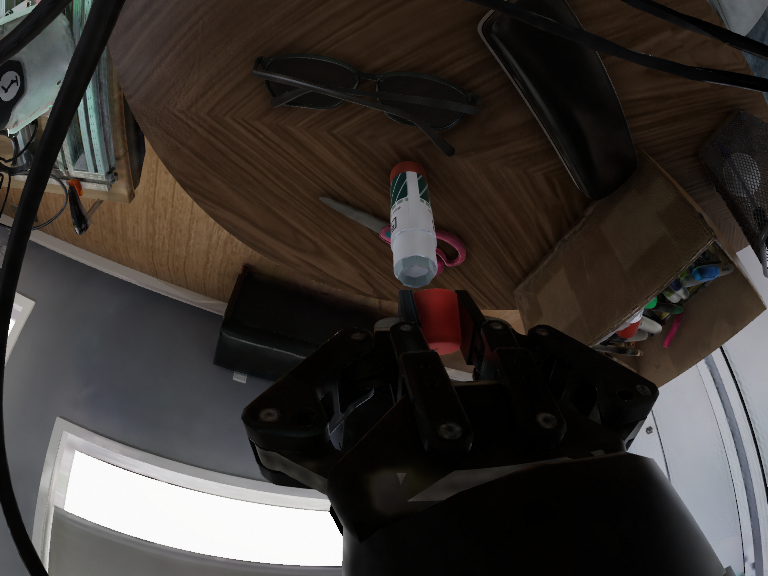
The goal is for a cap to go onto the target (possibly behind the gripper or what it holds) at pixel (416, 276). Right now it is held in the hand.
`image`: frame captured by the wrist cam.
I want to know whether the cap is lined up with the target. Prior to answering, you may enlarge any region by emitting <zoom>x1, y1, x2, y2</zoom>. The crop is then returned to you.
<zoom>350, 240, 480, 370</zoom>
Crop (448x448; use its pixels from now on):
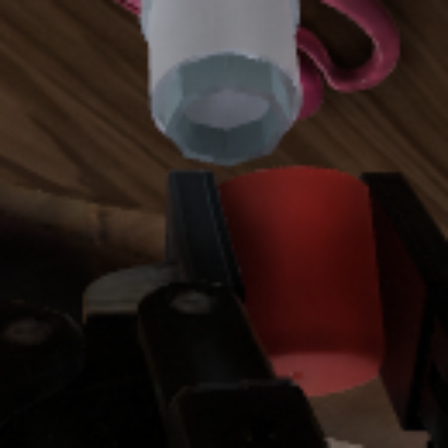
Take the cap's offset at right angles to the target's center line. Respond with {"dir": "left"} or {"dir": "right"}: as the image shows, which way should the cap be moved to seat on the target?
{"dir": "left"}
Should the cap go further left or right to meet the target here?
left
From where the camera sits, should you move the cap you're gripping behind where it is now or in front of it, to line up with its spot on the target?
In front
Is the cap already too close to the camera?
No
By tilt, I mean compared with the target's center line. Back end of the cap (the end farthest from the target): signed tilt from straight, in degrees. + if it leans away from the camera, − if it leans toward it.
13°
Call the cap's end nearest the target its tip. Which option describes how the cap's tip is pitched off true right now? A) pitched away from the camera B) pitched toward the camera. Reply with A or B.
B
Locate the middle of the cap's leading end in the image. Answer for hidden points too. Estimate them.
(284, 205)
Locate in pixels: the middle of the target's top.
(227, 126)
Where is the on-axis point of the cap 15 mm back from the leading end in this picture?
(292, 300)
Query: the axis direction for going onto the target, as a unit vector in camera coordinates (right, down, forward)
[0.01, -0.76, 0.64]
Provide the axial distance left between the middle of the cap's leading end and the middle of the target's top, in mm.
10.9
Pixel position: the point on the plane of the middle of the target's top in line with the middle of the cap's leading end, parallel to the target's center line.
(279, 150)
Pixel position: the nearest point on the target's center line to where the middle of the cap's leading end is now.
(231, 182)
